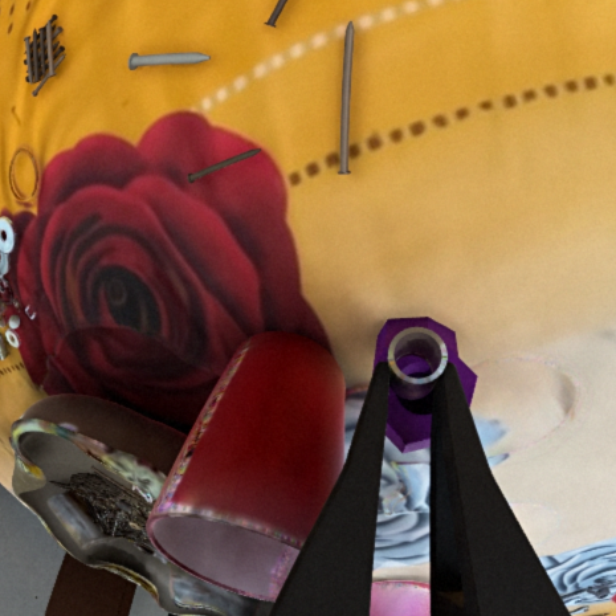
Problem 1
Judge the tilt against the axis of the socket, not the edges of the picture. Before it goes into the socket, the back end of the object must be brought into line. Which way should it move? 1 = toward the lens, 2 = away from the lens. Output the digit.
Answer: 2

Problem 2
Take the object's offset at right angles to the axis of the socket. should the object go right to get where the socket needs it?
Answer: yes
